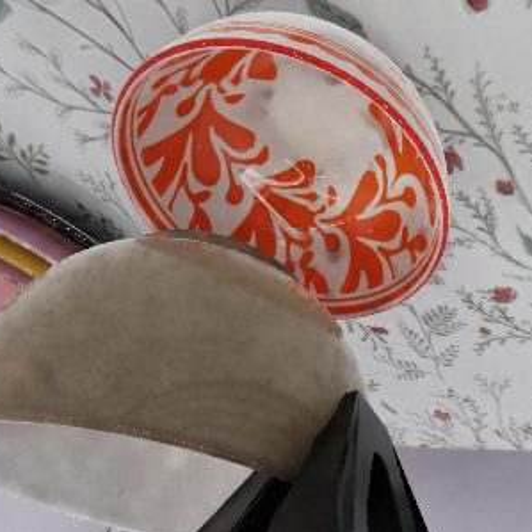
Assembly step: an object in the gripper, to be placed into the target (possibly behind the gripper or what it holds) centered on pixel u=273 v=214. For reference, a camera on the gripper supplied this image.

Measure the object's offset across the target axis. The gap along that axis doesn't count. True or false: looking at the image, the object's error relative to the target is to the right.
False

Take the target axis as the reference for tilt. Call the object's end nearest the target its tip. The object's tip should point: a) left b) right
b
